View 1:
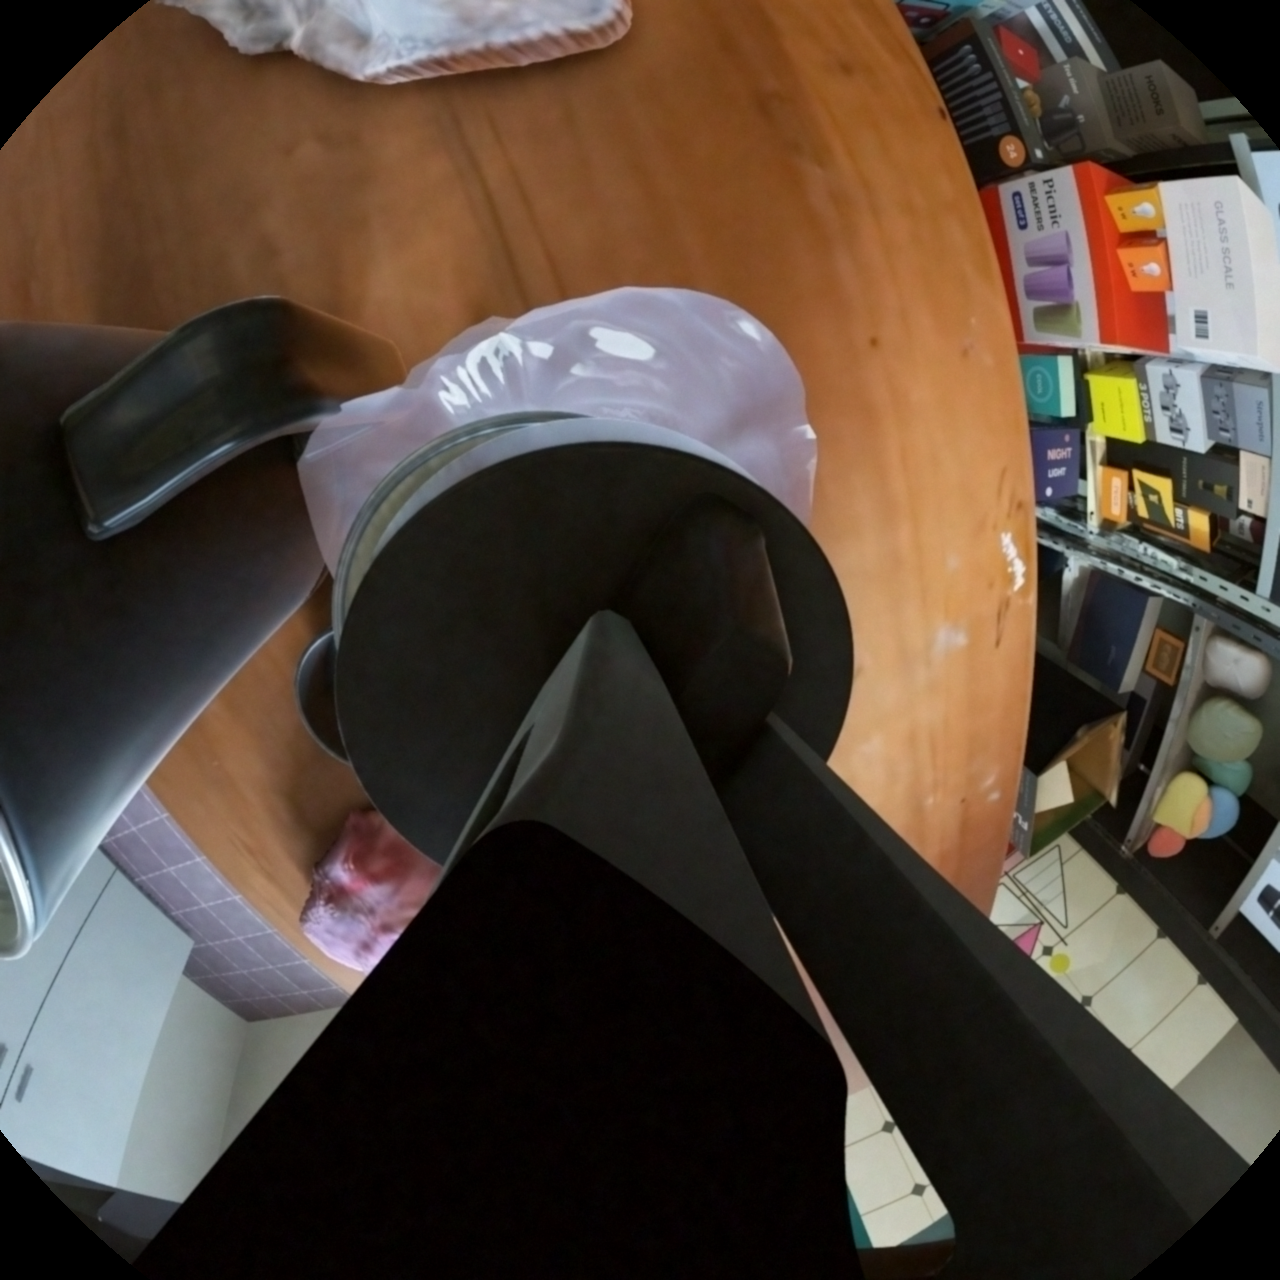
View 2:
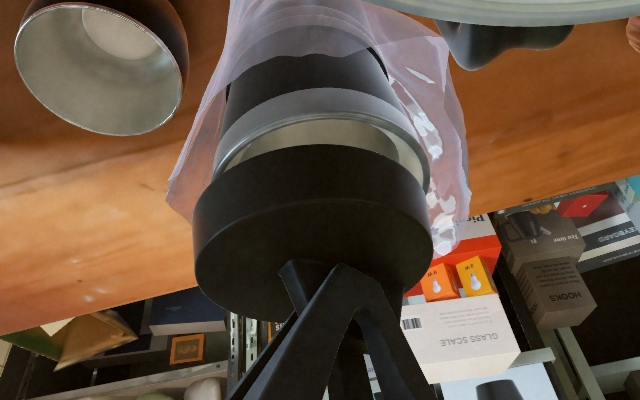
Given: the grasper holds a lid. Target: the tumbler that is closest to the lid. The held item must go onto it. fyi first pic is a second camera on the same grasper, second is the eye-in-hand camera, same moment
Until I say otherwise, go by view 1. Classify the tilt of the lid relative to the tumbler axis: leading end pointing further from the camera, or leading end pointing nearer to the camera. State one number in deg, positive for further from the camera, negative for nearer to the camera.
0
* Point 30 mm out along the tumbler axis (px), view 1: (548, 743)
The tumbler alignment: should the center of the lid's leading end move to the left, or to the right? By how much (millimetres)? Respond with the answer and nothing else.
Left, 7 mm
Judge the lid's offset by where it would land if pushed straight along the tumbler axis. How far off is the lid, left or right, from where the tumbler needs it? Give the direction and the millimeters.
7 mm right
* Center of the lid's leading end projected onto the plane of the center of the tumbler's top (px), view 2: (310, 215)
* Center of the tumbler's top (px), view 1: (542, 635)
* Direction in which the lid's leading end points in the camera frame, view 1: [-0.18, -0.40, 0.90]
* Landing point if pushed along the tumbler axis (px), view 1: (590, 654)
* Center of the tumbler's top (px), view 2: (322, 200)
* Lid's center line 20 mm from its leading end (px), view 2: (317, 283)
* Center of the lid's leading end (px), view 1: (593, 668)
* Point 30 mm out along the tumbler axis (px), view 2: (333, 285)
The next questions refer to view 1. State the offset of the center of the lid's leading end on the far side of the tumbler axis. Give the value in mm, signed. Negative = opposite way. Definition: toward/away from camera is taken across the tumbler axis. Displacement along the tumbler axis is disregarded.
+4
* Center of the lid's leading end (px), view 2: (311, 228)
